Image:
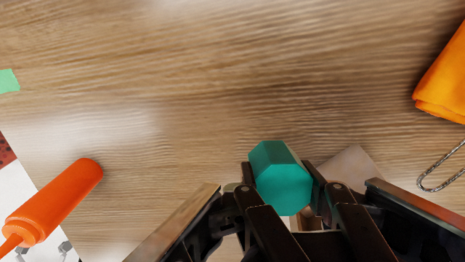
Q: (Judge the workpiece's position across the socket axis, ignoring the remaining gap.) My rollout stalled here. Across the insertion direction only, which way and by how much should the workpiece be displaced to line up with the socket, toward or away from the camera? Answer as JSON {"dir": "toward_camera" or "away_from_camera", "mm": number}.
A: {"dir": "away_from_camera", "mm": 2.4}
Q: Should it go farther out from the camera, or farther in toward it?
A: Farther out from the camera, 2.4 mm.
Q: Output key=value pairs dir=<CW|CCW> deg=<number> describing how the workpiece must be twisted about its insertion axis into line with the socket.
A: dir=CW deg=11
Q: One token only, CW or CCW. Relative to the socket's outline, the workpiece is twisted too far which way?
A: CCW
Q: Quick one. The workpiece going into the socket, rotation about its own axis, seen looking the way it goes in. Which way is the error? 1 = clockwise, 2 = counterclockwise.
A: 2
